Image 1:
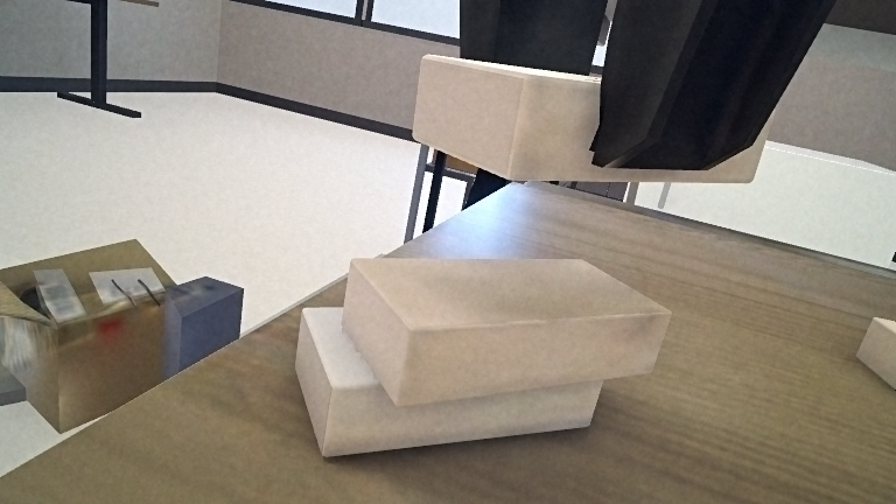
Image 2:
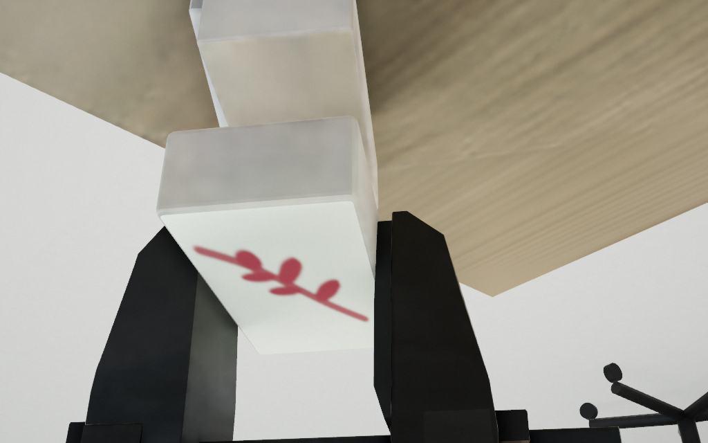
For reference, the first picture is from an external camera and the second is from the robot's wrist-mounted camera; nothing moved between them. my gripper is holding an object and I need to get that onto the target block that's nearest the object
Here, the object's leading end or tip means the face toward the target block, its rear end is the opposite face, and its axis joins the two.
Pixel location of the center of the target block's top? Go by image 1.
(516, 285)
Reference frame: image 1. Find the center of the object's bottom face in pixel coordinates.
(587, 163)
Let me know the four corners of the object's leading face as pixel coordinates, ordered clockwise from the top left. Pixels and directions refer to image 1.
(409, 139), (639, 151), (755, 185), (502, 182)
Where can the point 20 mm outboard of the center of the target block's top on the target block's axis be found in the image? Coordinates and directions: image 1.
(539, 188)
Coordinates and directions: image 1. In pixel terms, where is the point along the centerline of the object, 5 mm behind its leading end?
(593, 136)
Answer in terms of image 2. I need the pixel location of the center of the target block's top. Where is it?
(299, 138)
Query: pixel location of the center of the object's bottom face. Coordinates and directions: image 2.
(299, 219)
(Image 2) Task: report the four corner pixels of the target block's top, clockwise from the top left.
(192, 41), (354, 27), (379, 211), (260, 218)
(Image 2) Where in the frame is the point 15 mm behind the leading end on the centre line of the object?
(296, 293)
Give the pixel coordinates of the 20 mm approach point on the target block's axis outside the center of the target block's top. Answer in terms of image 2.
(296, 216)
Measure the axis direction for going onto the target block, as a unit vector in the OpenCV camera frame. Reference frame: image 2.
[-0.01, -0.84, 0.54]
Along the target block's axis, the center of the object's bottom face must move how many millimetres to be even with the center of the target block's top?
26.1 mm
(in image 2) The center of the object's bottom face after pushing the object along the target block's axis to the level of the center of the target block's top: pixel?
(303, 113)
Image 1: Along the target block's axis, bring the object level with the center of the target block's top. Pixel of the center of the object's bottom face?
(554, 288)
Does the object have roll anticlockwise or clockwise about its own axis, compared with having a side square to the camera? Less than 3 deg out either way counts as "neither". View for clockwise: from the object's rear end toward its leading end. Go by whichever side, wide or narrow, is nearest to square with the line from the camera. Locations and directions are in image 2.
anticlockwise
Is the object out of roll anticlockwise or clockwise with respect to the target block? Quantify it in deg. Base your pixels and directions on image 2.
anticlockwise, 2 deg
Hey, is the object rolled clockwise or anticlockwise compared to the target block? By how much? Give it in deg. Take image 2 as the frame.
anticlockwise, 2 deg
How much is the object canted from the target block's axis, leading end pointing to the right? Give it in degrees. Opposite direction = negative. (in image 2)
0
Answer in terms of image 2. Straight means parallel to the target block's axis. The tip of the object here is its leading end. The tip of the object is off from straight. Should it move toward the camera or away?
away
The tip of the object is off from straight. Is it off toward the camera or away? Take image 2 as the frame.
toward
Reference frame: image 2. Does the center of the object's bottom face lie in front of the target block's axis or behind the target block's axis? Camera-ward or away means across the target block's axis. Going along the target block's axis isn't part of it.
in front
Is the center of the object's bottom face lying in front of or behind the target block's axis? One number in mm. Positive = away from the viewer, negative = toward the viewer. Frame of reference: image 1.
+3.6
